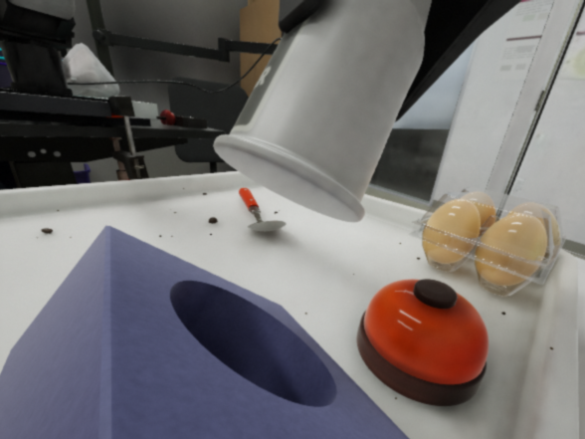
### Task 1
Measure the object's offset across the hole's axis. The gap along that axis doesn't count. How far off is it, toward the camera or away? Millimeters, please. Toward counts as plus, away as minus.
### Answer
-4.4 mm
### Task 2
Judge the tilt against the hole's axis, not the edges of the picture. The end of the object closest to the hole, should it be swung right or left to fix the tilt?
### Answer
It should be swung left.
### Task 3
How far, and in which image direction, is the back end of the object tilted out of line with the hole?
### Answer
9° to the left
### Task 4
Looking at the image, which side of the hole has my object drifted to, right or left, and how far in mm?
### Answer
Left, 16.1 mm
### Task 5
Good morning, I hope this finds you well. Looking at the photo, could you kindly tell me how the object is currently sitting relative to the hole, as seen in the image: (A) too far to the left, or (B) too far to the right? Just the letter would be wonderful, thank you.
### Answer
A
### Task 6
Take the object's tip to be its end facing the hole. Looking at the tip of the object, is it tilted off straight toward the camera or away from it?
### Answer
Away
